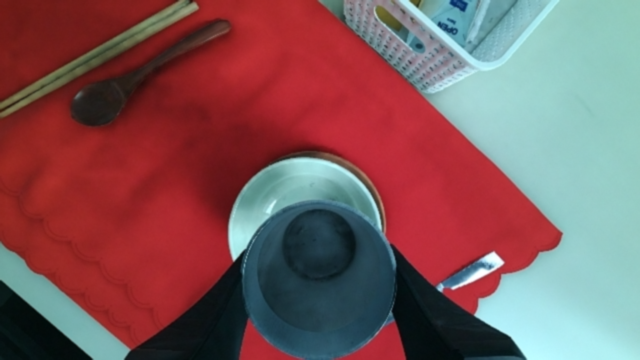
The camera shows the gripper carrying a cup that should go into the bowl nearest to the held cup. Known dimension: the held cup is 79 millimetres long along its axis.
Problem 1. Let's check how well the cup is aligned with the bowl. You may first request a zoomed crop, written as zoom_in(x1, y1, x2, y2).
zoom_in(180, 10, 530, 360)
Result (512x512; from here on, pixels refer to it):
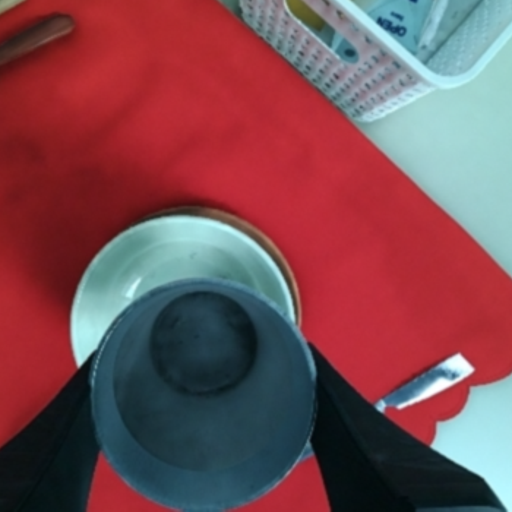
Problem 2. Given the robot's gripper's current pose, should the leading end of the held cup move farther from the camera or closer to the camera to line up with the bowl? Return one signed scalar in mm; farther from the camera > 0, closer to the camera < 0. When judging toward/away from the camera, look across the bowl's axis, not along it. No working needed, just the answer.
-5.3
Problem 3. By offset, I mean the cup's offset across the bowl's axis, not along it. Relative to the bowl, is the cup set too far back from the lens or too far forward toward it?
Too far back from the lens, 5.3 mm.
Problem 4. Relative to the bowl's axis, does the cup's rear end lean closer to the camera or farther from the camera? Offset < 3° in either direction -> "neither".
Closer
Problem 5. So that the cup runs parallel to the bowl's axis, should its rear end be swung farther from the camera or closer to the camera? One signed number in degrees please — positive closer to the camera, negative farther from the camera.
-4
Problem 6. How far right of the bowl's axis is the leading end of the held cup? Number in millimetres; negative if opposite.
12.3
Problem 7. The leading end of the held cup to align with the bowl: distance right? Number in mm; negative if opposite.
-12.3
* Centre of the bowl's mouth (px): (182, 328)
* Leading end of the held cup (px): (203, 342)
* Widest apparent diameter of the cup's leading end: 104 px
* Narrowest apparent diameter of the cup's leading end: 102 px
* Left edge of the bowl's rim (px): (75, 316)
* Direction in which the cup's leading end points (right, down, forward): [0.00, 0.05, 1.00]
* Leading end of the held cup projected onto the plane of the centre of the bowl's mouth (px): (203, 340)
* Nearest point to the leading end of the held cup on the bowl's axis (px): (182, 330)
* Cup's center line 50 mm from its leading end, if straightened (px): (203, 377)
